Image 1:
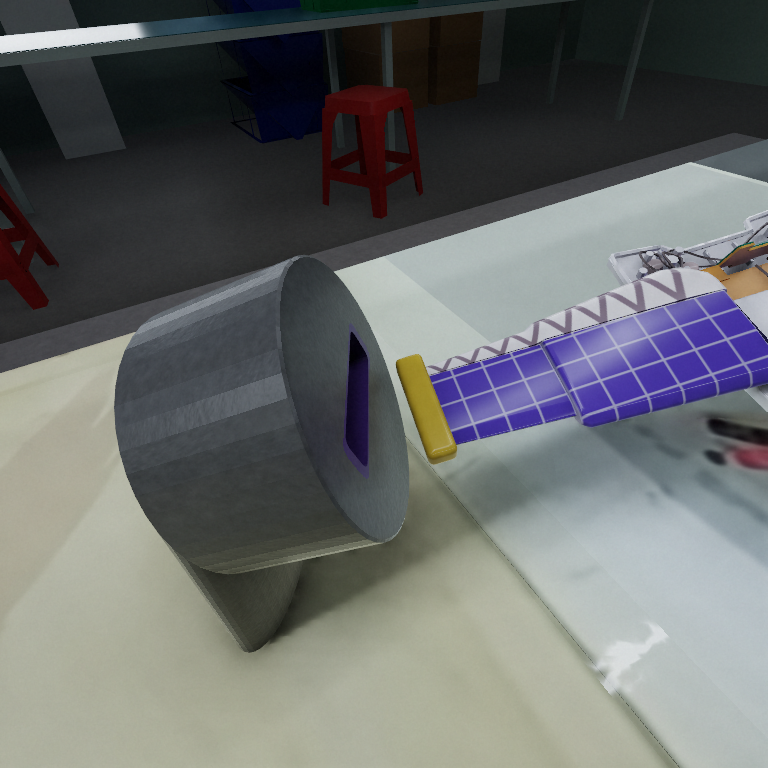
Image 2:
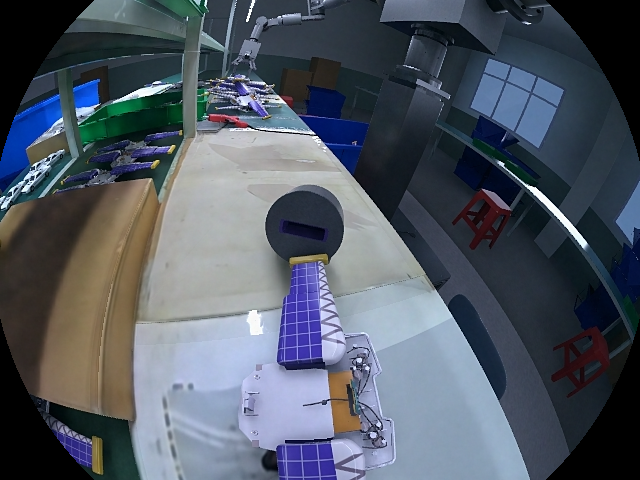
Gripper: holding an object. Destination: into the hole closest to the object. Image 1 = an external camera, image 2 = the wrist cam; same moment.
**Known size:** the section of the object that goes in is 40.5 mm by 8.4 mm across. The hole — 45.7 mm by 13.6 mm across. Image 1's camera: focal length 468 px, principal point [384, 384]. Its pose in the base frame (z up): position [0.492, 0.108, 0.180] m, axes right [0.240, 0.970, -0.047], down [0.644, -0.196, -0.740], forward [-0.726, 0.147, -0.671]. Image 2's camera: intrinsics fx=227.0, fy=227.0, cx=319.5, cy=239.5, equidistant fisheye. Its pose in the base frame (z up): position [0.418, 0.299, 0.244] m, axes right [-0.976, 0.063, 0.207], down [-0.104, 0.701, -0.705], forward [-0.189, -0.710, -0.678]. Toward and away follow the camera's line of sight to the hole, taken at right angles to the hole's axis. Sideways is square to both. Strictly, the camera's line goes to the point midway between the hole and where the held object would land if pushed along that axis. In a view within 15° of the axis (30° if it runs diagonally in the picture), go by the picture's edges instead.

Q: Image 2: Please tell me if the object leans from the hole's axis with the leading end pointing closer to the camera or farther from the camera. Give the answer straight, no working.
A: closer

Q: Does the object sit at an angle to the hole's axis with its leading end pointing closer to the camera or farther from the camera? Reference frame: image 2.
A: closer

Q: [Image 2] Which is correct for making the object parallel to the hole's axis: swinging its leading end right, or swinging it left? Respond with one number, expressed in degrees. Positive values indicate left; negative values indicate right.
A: -15

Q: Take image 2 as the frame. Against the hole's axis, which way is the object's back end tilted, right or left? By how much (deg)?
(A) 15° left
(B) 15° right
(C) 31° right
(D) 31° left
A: B

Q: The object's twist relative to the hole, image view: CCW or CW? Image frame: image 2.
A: CCW

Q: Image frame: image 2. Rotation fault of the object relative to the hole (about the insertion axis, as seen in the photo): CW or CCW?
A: CCW

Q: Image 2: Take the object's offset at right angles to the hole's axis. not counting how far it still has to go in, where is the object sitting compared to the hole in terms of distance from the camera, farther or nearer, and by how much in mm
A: farther, 23.9 mm

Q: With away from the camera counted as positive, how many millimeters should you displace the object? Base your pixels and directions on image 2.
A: -23.9 mm
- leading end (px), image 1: [411, 411]
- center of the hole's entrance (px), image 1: [358, 393]
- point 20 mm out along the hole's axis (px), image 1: [421, 373]
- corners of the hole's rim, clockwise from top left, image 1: [350, 328], [368, 356], [367, 470], [345, 443]
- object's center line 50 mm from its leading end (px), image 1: [547, 368]
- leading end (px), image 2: [308, 257]
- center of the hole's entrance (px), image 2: [303, 230]
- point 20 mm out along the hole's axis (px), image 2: [299, 237]
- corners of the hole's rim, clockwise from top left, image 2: [283, 220], [325, 229], [323, 241], [281, 232]
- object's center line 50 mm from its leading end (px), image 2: [310, 293]
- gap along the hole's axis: 0.74 cm
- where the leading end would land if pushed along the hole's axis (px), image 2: [309, 255]
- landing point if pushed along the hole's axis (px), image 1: [391, 416]

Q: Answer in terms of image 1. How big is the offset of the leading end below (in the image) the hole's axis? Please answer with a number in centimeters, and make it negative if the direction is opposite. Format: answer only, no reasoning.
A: 1.01

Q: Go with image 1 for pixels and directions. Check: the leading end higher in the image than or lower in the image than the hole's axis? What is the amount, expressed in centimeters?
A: lower, 1.01 cm
